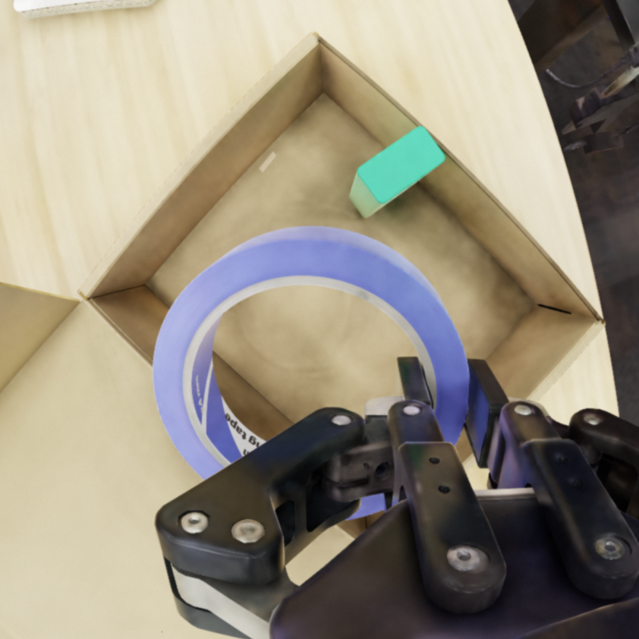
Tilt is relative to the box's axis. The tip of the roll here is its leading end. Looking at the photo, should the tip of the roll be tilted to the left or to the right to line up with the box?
To the left.
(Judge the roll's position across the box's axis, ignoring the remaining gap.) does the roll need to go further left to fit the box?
no
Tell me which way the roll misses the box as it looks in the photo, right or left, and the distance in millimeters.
Left, 11 millimeters
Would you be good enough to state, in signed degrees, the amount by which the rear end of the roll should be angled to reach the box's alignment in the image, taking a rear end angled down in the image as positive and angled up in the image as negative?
-11°
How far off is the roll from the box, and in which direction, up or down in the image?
19 mm down
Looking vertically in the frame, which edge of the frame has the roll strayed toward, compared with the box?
The bottom edge
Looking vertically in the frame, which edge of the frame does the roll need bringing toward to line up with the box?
The top edge
